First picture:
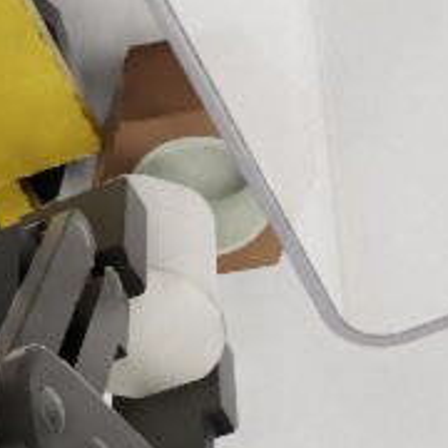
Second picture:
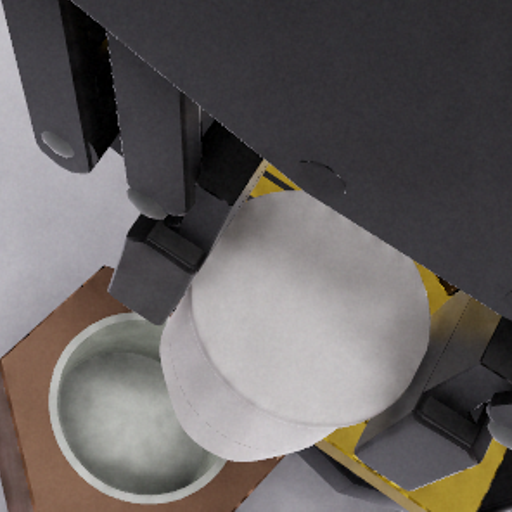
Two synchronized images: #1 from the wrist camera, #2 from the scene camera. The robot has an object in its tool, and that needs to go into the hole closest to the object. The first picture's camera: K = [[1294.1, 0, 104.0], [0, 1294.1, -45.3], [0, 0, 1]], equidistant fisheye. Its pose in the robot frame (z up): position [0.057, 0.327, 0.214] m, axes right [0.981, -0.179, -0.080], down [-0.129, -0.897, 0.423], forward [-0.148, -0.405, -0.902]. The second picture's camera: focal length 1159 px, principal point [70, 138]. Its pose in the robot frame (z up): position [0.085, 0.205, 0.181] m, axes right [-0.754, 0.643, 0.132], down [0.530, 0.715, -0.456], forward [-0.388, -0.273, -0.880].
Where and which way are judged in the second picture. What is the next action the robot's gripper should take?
Shift the object 10.3 mm left and 0.6 mm toward the bottom of the picture. Then push it straight in.
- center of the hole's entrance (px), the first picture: [200, 198]
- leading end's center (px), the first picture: [144, 231]
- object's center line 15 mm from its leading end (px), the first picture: [141, 289]
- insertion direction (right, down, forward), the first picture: [0.08, -0.42, 0.90]
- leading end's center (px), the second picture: [250, 369]
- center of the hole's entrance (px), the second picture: [144, 404]
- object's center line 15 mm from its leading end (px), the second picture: [283, 333]
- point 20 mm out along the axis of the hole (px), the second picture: [175, 362]
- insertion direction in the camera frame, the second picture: [-0.13, 0.46, 0.88]
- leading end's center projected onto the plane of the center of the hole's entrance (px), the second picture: [218, 402]
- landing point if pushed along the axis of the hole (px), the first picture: [149, 174]

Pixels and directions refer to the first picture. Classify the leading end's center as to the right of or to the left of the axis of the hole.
left

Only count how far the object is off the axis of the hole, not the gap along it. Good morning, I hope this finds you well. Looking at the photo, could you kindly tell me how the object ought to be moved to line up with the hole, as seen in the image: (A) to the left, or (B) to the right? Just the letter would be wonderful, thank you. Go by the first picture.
B
